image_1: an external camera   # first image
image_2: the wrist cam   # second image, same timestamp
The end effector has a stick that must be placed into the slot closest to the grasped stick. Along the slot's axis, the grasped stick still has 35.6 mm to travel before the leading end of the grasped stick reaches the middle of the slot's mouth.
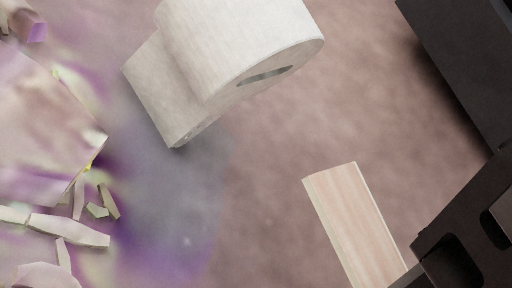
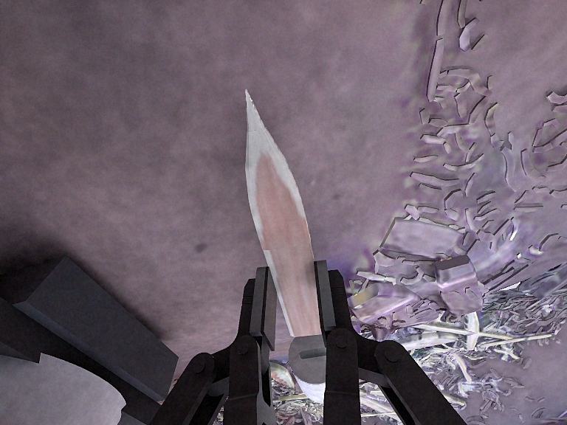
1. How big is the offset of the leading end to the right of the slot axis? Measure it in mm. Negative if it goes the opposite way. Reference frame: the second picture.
0.8

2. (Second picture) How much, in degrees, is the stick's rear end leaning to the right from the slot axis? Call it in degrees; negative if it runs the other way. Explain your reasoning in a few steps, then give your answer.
Leading end at (309, 332)
50 mm back along its center line: (295, 278)
If it were straight, that would be at (291, 283)
The difference has a component of 5.7 px to the right
At about 1.8 px/mm, that's 5.7 / 1.8 = 3.2 mm
Its rear end leans asin(3.2 / 50) = 4° that way, so its leading end points to the left
Answer: 4

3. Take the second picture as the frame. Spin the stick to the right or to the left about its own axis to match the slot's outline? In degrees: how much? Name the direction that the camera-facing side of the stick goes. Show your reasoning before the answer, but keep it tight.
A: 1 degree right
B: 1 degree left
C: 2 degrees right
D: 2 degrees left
Across its leading end, its midline runs from (290, 333) to (328, 330)
Matched to the slot, that would run from (290, 334) to (328, 329)
So it's rolled about 2° to the left
Answer: C

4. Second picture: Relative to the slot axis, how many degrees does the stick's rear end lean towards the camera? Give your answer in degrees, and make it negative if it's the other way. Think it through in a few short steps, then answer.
If it were straight, the stick would be seen about 32° from end-on
It's seen about 35° from end-on
Its rear end leans 35 - 32 = 3° further from the camera, so its leading end points nearer to the camera
Answer: -3

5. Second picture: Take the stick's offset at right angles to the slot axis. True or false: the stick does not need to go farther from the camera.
False

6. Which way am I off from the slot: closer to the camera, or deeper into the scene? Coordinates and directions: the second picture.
Closer to the camera.

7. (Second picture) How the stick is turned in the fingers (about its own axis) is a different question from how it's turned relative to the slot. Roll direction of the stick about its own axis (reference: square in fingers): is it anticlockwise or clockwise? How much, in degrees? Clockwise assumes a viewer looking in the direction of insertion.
anticlockwise, 1 degree
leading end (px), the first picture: (328, 170)
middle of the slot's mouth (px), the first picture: (265, 75)
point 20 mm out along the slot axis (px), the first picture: (297, 131)
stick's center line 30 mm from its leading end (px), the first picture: (372, 261)
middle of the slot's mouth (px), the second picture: (315, 352)
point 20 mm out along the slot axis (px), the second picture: (310, 338)
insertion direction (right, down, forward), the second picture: [0.25, 0.78, 0.57]
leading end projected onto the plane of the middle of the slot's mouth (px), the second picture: (319, 358)
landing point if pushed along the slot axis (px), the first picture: (270, 69)
